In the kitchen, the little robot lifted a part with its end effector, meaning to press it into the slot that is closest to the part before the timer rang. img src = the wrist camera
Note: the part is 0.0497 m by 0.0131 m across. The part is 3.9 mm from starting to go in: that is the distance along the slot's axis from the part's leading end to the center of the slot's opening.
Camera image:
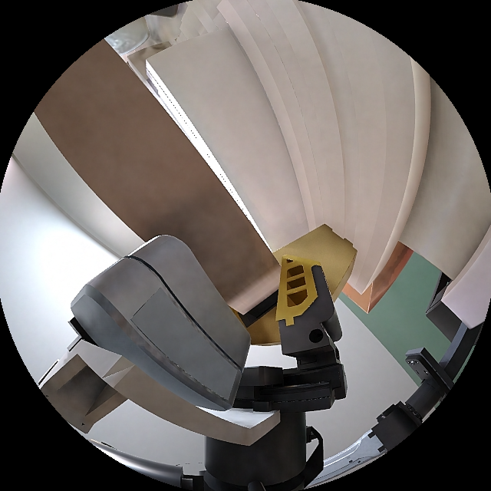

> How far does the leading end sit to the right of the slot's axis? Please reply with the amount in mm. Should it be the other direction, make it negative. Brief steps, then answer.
Leading end at (263, 293), slot at (269, 299)
Gap along the axis ≈ 3.9 mm
Pushed straight in, it lands at (264, 294)
Its miss has a component of 4.7 px to the left
Scale that way ≈ 1.12 px/mm
Offset = 4.7 / 1.12 = 4.2 mm
So: -4.2
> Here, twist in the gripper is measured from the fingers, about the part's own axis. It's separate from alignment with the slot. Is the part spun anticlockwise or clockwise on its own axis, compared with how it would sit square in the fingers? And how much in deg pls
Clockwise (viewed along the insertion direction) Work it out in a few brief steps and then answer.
Across its leading end, its midline runs from (240, 309) to (286, 275)
Square in the fingers, that would run from (238, 299) to (290, 284)
So it's rolled about 26° anticlockwise
So: anticlockwise, 26°
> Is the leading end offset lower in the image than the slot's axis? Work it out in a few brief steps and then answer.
Leading end at (263, 293), slot at (269, 299)
Gap along the axis ≈ 3.9 mm
Pushed straight in, it lands at (264, 294)
Its miss has a component of 5.5 px toward the top of the picture
Scale that way ≈ 1.08 px/mm
Offset = 5.5 / 1.08 = 5.1 mm
So: no
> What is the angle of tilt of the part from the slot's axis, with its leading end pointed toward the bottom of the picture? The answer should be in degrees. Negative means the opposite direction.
+9
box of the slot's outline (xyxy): [242, 274, 297, 323]
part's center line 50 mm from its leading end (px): (230, 260)
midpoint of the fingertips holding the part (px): (252, 270)
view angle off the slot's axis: 23°
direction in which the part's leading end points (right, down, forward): [0.51, 0.61, 0.61]
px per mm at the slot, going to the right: 1.1
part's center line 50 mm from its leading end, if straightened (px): (237, 268)
